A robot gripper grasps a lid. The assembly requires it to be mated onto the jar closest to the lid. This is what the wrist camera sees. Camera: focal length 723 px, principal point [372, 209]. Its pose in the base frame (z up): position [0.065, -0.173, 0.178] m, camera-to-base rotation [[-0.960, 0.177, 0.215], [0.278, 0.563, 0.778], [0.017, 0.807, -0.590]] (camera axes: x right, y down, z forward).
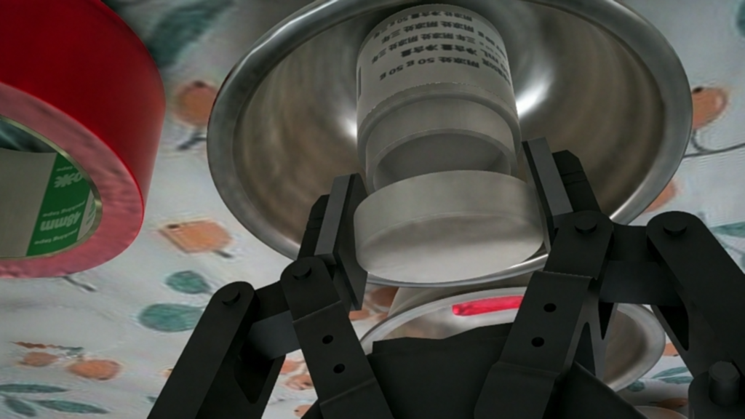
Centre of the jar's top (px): [441, 179]
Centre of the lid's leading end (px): [444, 212]
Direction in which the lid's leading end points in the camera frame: [-0.07, -0.91, 0.41]
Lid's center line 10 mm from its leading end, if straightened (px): [447, 242]
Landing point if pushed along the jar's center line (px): [442, 186]
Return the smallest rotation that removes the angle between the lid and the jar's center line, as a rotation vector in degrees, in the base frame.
[12, 0, 0]
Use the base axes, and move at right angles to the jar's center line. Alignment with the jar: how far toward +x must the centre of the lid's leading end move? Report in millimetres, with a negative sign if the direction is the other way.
-0.5
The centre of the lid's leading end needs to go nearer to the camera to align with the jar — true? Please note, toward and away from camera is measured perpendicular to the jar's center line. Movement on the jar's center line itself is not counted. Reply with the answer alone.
Yes
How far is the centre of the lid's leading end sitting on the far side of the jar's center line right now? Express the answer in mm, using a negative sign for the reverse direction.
3.0
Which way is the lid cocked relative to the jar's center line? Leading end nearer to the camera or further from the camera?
Nearer
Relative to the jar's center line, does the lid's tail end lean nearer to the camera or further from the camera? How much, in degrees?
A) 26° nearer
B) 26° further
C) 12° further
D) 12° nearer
C
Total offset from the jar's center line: 3.0 mm
